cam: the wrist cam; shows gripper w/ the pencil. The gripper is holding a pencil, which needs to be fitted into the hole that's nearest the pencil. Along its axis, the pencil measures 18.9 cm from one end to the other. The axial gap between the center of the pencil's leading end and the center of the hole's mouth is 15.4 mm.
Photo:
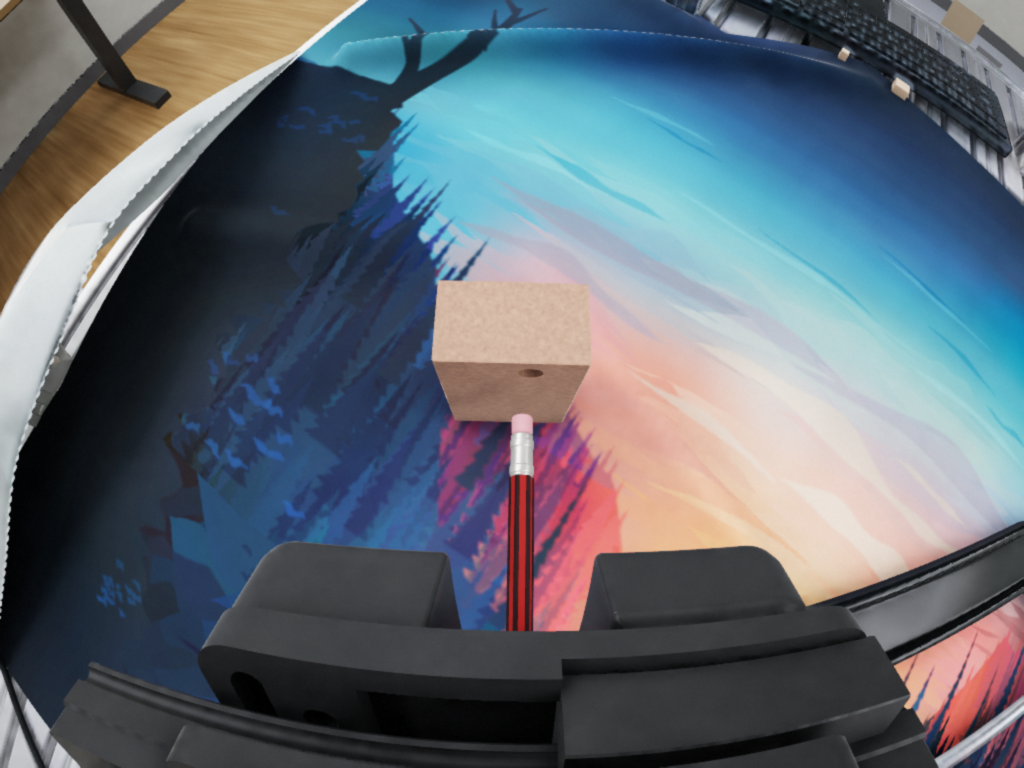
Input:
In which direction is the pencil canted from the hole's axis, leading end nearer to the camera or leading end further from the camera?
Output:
Further
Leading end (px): (522, 416)
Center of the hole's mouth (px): (530, 373)
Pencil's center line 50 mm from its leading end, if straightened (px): (519, 562)
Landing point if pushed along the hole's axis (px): (522, 374)
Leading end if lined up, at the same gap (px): (529, 415)
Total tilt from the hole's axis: 9°
